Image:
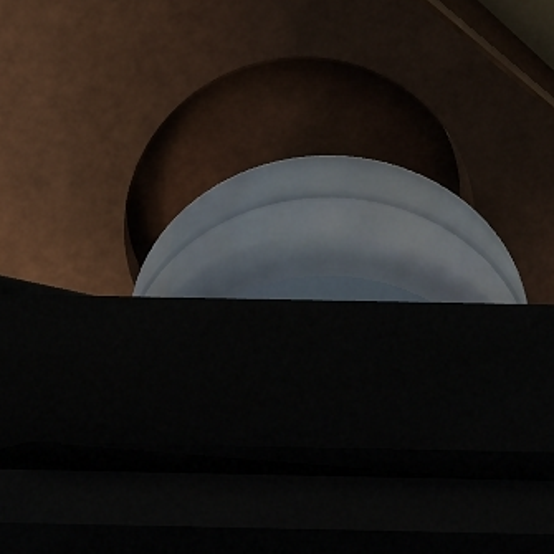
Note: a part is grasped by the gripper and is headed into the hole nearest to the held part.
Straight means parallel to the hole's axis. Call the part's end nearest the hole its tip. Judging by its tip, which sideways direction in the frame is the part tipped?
Right
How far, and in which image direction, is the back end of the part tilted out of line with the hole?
7° to the left
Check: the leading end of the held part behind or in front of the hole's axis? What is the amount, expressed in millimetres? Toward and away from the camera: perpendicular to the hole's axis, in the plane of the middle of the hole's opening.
behind, 0.3 mm
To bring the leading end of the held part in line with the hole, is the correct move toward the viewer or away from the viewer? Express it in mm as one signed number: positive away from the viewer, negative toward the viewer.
-0.3
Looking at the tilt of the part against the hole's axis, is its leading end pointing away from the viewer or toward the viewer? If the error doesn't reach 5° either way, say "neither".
toward
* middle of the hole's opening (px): (300, 230)
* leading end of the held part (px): (328, 335)
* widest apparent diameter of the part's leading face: 399 px
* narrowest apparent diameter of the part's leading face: 347 px
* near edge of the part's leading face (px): (280, 157)
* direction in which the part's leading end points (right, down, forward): [0.02, -0.45, 0.89]
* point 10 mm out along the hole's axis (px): (306, 253)
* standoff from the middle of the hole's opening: 38.2 mm
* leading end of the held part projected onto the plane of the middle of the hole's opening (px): (303, 232)
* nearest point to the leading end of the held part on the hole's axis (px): (325, 333)
